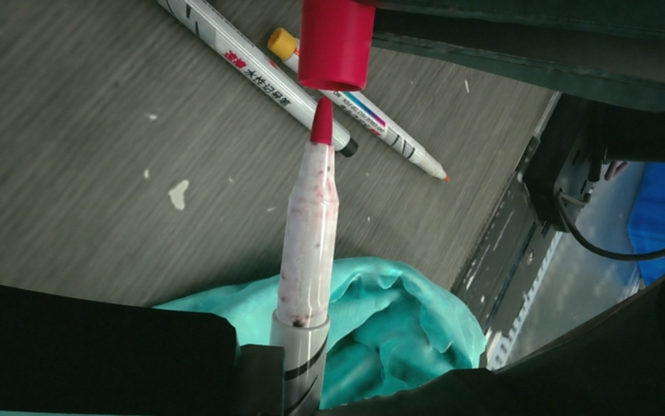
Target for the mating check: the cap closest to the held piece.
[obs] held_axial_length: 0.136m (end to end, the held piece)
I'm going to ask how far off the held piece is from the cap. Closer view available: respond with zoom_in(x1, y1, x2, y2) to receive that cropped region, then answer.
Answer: zoom_in(210, 0, 490, 280)
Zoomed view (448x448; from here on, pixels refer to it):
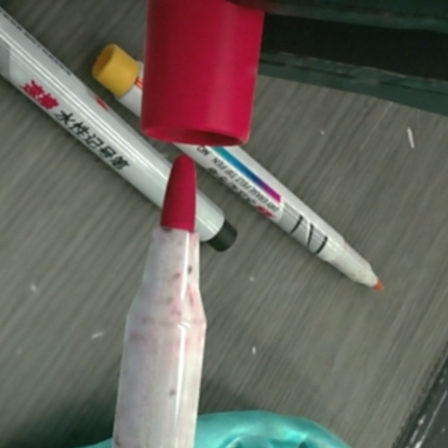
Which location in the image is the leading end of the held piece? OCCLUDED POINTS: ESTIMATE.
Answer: (185, 154)
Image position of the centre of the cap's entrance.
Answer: (193, 137)
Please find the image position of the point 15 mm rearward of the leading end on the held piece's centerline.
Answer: (168, 308)
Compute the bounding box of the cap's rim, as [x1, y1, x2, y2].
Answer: [147, 128, 239, 145]
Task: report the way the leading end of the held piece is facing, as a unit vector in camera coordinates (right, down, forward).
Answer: [0.12, -0.98, -0.17]
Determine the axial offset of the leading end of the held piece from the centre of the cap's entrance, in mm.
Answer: 2
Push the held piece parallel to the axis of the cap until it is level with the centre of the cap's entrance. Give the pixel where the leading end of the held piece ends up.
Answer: (186, 134)
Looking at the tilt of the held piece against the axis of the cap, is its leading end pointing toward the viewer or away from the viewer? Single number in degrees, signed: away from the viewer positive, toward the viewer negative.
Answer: 0
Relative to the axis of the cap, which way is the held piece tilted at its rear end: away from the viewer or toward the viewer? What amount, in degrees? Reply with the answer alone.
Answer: 0°
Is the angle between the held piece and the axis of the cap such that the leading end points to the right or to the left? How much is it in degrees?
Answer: 1° right
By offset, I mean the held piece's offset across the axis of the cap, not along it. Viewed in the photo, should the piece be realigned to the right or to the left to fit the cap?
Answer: Right
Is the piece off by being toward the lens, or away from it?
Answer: Toward the lens, 2 mm.
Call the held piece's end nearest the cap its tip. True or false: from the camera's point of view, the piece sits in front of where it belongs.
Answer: True
